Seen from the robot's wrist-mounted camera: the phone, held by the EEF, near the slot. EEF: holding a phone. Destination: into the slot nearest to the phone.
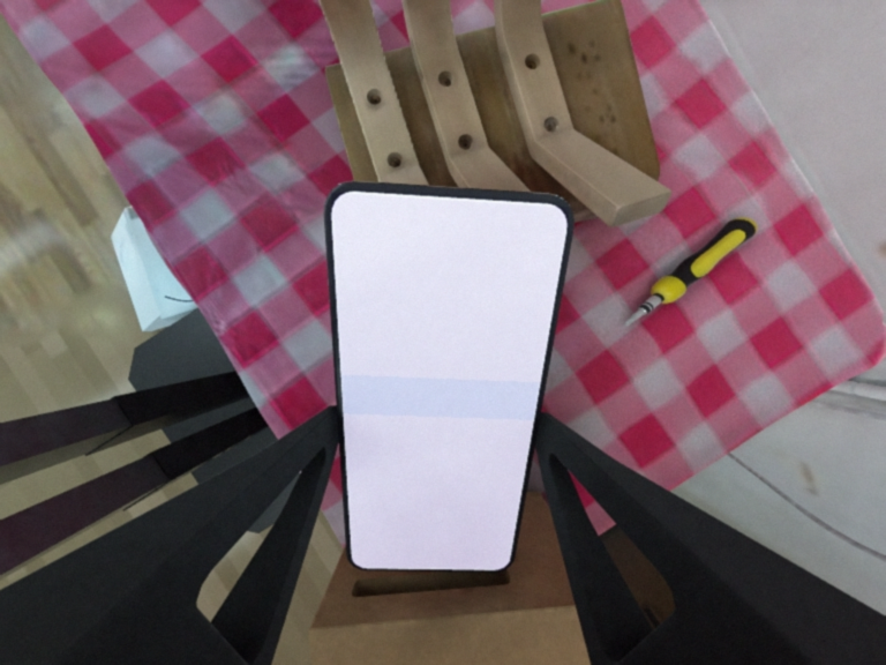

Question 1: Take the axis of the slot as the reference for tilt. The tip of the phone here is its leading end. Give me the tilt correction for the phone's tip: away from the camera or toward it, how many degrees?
Toward the camera, 16°
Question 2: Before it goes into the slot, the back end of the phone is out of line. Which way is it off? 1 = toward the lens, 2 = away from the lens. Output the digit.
1
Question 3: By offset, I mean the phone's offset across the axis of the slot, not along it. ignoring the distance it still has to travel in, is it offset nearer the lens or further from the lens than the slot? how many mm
nearer the lens, 7.3 mm
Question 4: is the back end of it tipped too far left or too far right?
right
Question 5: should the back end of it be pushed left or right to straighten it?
left
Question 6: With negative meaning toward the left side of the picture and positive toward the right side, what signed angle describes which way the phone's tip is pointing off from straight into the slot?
-5°
